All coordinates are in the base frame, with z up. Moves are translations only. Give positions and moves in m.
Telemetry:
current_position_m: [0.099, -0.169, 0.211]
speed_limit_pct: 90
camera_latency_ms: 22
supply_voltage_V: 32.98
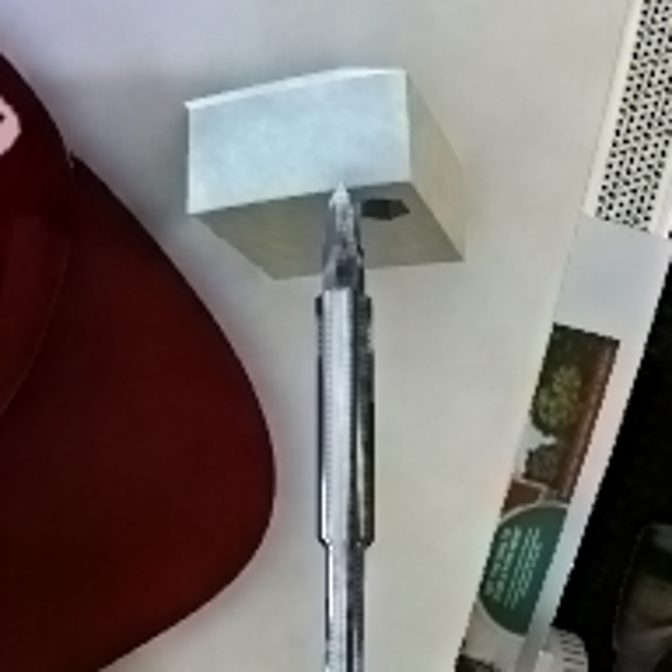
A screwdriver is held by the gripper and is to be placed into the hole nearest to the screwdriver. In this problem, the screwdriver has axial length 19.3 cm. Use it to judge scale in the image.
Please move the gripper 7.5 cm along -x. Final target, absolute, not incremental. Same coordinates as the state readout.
[0.024, -0.169, 0.211]
